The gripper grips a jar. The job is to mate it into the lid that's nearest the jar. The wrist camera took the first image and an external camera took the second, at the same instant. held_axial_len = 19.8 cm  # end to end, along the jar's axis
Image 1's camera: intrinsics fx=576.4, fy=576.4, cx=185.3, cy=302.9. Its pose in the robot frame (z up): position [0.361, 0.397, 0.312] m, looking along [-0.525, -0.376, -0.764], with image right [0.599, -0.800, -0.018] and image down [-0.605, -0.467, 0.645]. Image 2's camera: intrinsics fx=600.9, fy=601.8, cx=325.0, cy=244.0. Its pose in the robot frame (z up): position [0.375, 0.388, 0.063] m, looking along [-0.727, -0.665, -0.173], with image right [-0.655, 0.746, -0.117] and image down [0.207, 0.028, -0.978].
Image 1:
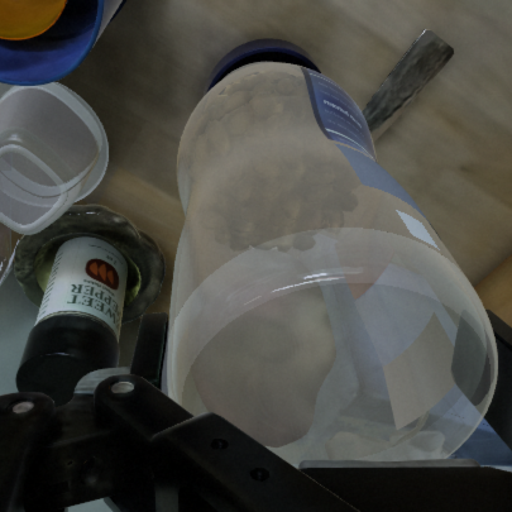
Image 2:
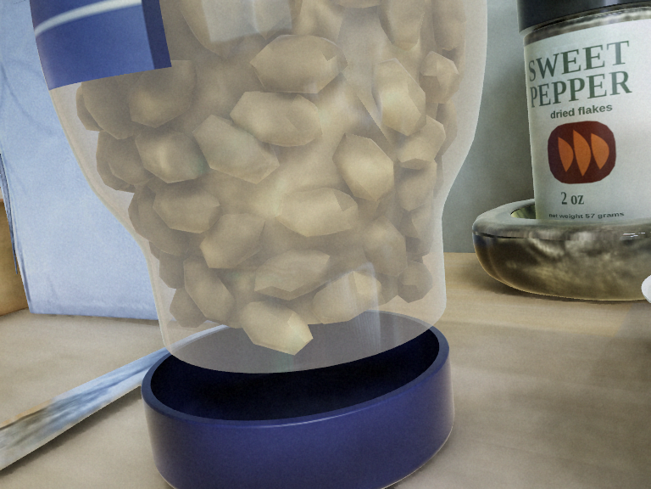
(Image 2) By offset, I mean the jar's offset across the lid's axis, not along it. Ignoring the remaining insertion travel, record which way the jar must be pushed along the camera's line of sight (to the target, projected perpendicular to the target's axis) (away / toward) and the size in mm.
Toward, 1 mm
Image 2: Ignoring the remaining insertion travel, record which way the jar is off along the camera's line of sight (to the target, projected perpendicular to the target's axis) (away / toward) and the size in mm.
Away, 1 mm
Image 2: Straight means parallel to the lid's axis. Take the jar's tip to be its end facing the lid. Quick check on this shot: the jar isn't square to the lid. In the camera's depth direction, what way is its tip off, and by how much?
Away from the camera, 3°
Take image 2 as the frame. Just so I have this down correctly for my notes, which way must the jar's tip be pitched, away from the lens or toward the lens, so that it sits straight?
Toward
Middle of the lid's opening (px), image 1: (265, 113)
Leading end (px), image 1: (261, 123)
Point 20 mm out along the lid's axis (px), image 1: (269, 129)
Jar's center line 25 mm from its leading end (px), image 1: (266, 142)
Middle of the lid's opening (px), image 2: (296, 353)
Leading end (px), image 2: (305, 311)
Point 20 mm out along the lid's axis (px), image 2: (284, 264)
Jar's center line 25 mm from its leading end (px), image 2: (289, 198)
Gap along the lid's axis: 9 mm
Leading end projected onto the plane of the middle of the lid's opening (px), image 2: (309, 349)
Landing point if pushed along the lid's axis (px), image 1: (260, 117)
